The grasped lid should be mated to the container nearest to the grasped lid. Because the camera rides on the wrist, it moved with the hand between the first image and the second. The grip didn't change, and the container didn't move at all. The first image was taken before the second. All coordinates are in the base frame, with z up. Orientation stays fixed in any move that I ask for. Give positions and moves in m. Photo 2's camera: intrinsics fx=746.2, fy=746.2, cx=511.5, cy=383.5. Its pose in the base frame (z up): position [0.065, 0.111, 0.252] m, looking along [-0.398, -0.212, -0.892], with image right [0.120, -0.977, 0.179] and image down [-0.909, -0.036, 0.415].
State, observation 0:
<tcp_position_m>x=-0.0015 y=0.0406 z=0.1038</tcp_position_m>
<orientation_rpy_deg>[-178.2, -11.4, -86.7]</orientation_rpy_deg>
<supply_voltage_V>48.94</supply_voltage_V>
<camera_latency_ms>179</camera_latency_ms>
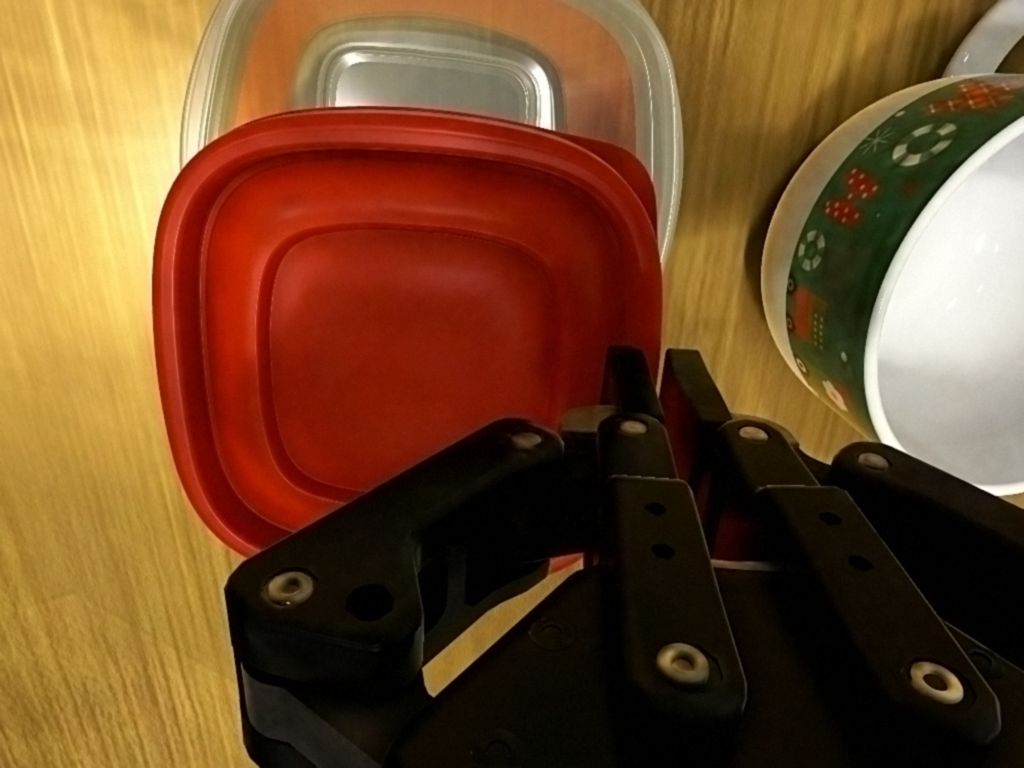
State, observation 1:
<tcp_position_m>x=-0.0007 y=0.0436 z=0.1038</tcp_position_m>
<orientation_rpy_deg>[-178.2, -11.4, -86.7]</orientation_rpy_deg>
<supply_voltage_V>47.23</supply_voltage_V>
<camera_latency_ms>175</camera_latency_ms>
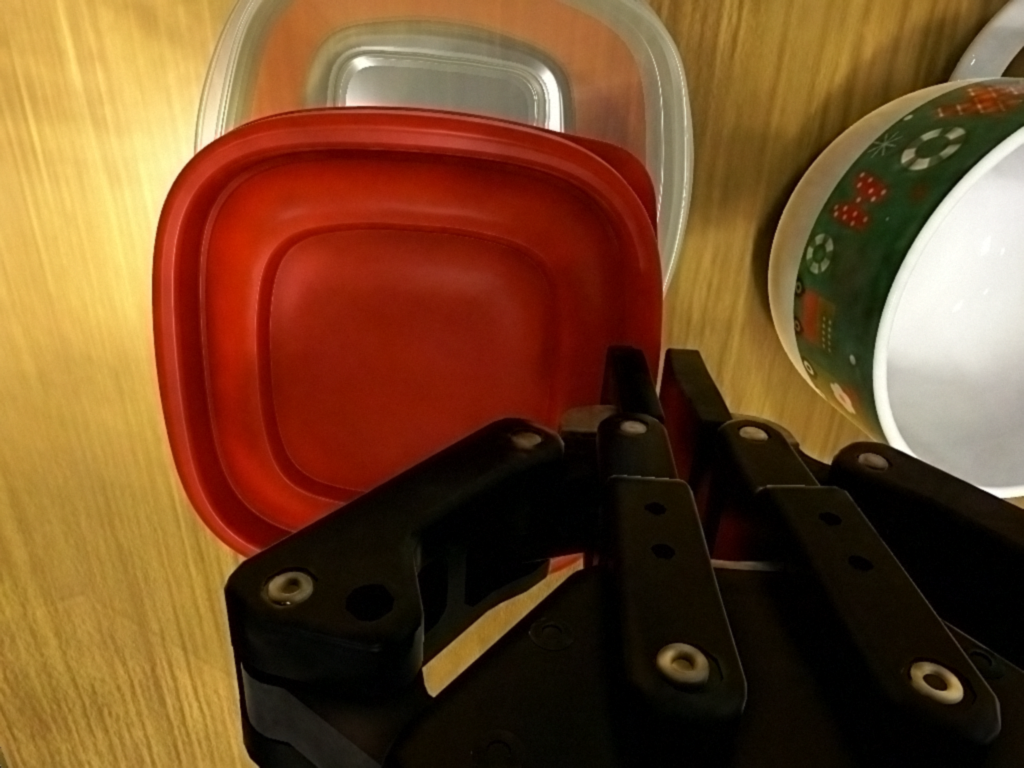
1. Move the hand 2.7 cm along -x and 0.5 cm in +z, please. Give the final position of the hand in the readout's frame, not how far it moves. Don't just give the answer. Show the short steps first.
Now at x=-0.0007 y=0.0436 z=0.1038
Move by x=-0.0270 y=0.0000 z=0.0050
x: -0.0007 - 0.0270 = -0.0277
y: 0.0436 + 0.0000 = 0.0436
z: 0.1038 + 0.0050 = 0.1088
So: x=-0.0277 y=0.0436 z=0.1088
